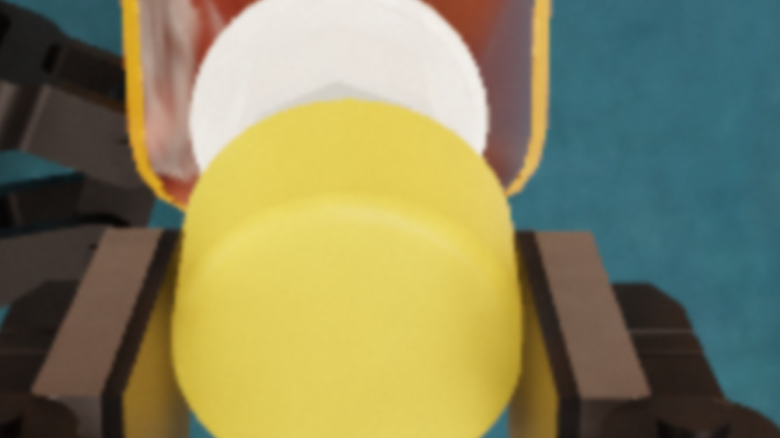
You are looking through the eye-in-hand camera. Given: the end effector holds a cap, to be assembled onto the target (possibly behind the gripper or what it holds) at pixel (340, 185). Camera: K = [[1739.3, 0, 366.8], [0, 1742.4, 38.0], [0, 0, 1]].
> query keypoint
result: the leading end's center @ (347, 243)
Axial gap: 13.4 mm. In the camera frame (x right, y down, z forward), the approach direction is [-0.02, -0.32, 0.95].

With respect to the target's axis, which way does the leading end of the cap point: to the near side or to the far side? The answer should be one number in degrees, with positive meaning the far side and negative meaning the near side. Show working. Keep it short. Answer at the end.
If it were straight, the cap would be seen about 26° from end-on
It's seen about 33° from end-on
Its back end leans 33 - 26 = 7° to the far side, so its leading end points to the near side
Answer: -7
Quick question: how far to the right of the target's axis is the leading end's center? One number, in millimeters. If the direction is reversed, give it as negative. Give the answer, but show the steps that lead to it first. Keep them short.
Leading end at (347, 243), target at (340, 185)
Gap along the axis ≈ 13.4 mm
Pushed straight on, it lands at (346, 185)
Its miss has a component of 6.7 px right
Scale that way ≈ 9.88 px/mm
Offset = 6.7 / 9.88 = 0.7 mm
Answer: 0.7
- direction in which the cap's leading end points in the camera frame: [-0.01, -0.44, 0.90]
